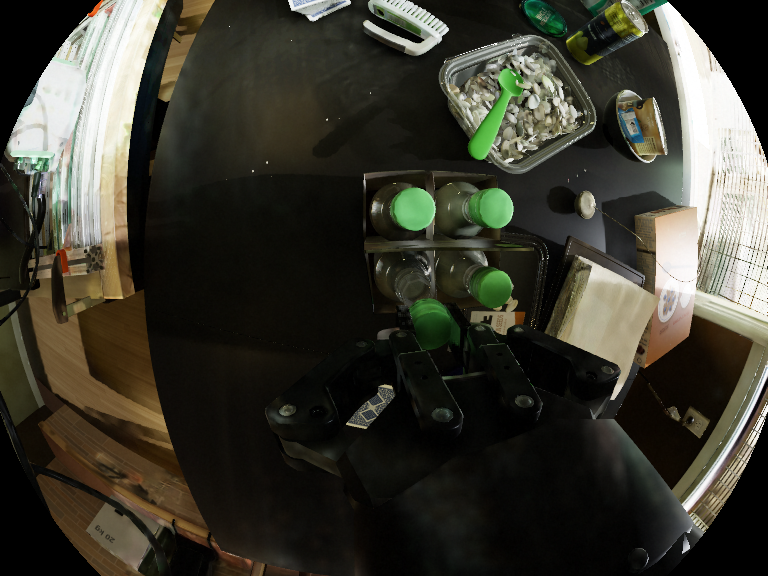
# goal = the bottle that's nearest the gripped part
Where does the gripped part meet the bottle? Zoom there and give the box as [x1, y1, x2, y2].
[380, 260, 480, 360]
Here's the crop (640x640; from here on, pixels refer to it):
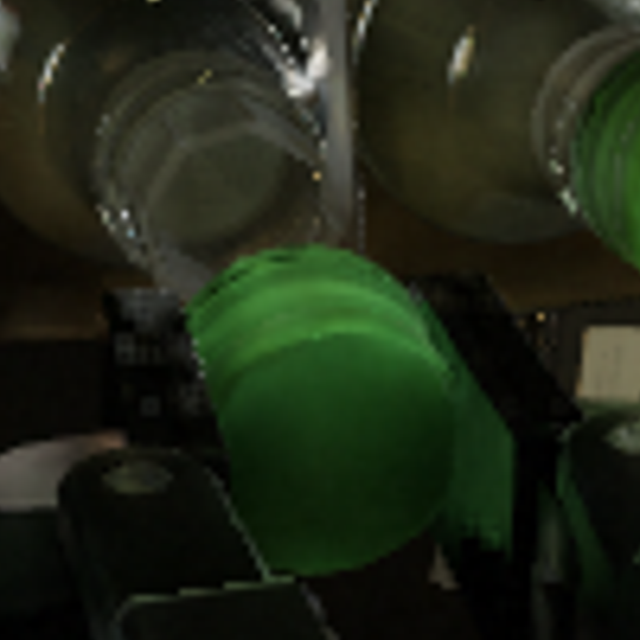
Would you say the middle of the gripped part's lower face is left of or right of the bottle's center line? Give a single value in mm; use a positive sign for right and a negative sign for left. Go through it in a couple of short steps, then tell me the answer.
Leading end at [294, 363], bottle at [242, 222]
Gap along the axis ≈ 5.6 mm
Pushed straight on, it lands at [282, 343]
Its miss has a component of 44.9 px right
Scale that way ≈ 10.17 px/mm
Offset = 44.9 / 10.17 = 4.4 mm
Final answer: +4.4
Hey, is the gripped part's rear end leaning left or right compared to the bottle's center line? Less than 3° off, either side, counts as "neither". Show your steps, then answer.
Leading end at [294, 363]
10 mm back along its center line: [314, 416]
If it were straight, that would be at [316, 400]
The difference has a component of 0.6 px left
At about 10.87 px/mm, that's 0.6 / 10.87 = 0.1 mm
Its rear end leans asin(0.1 / 10) = 1° that way, so its leading end points right
Final answer: neither
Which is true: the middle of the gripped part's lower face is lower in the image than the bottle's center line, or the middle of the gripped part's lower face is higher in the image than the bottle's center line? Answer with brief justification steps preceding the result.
Leading end at [294, 363], bottle at [242, 222]
Gap along the axis ≈ 5.6 mm
Pushed straight on, it lands at [282, 343]
Its miss has a component of 122.6 px down in the image
Scale that way ≈ 9.91 px/mm
Offset = 122.6 / 9.91 = 12.4 mm
Final answer: lower
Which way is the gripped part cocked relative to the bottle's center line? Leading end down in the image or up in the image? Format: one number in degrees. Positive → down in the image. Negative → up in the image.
-9
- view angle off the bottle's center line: 18°
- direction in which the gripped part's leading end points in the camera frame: [-0.05, -0.39, 0.92]
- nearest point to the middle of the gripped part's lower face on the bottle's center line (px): [253, 238]
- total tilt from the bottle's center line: 9°
